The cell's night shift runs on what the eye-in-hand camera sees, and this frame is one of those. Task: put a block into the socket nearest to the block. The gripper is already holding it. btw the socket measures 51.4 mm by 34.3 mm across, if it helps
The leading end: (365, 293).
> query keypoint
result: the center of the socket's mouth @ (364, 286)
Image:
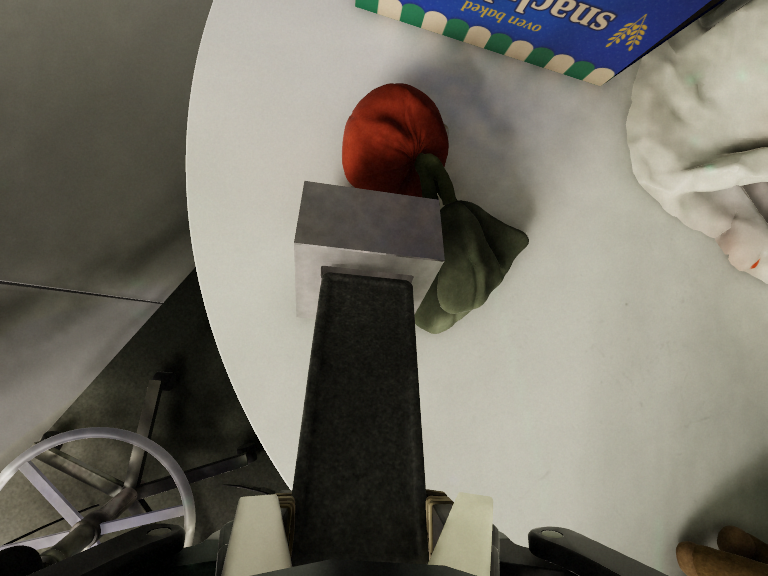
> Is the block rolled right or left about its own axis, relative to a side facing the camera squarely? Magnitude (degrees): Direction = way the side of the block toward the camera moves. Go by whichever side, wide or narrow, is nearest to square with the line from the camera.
right, 6°
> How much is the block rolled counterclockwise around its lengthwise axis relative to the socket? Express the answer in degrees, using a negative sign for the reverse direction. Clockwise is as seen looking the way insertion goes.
1
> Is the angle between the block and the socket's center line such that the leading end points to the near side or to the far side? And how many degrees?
far side, 8°
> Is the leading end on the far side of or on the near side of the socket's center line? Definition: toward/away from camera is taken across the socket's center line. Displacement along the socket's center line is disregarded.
near side
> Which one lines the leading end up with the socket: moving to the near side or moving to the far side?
far side
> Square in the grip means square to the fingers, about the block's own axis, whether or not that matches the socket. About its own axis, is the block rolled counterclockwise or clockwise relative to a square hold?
clockwise
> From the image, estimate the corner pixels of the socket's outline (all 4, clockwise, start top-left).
(321, 265), (415, 275), (401, 305), (318, 297)
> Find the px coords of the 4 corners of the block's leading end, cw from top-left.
(325, 270), (410, 279), (399, 312), (323, 305)
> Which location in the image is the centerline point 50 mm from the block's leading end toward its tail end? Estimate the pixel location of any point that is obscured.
(362, 375)
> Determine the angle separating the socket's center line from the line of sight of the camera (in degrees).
58°
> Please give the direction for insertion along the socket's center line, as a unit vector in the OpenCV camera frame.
[0.01, -0.85, 0.52]
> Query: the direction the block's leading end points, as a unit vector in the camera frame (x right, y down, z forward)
[0.00, -0.77, 0.63]
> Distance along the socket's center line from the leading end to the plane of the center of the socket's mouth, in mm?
6.0 mm
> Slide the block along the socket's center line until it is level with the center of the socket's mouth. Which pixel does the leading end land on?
(365, 283)
